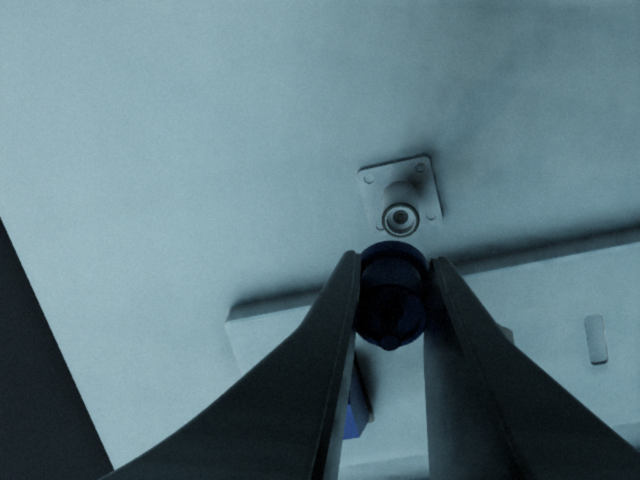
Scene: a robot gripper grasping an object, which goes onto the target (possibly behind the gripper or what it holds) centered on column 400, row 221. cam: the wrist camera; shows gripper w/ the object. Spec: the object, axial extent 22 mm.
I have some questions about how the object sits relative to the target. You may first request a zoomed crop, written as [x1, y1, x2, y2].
[250, 130, 490, 370]
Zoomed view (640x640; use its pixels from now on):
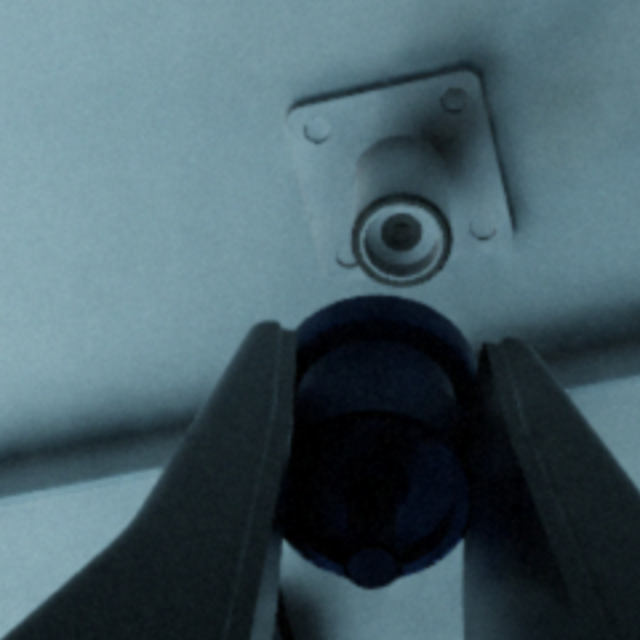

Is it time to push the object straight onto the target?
No. Swing the object's rear end 5.7° to the near side, pivoting on its leading end. Shift the object 1.8 mm right. Then slide it straight on.

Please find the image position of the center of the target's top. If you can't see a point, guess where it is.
(401,242)

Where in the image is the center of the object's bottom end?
(376,379)

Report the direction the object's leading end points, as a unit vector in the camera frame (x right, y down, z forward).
[0.09, -0.49, 0.87]

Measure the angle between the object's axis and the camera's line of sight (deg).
31.6°

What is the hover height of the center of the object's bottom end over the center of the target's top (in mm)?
26.1 mm

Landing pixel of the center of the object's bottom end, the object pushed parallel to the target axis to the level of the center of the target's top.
(379,241)

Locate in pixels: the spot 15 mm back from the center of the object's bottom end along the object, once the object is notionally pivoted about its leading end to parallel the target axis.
(374,480)

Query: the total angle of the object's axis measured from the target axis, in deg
5.7°

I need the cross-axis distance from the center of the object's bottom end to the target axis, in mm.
1.9 mm
